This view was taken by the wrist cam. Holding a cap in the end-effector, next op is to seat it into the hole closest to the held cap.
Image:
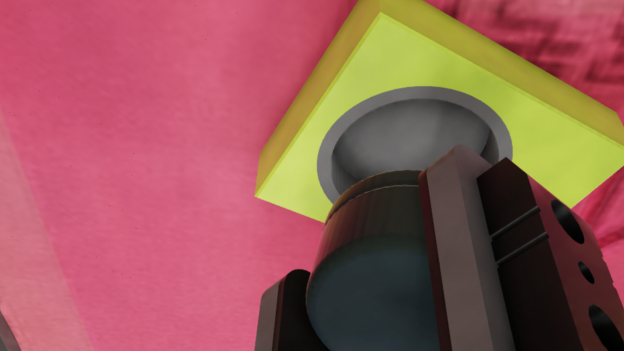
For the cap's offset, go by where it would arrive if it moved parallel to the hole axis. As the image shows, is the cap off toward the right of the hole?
No
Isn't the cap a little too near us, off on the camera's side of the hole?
Yes
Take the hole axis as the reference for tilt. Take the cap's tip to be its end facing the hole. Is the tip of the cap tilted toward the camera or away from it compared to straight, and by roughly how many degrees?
Away from the camera, 12°
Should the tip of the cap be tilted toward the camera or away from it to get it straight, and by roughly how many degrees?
Toward the camera, 12°
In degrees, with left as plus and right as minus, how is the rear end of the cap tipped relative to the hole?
+9°
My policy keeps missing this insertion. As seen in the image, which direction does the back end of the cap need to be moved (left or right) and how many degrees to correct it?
Right, 9 degrees
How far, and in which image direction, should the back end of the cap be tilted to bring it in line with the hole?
9° to the right
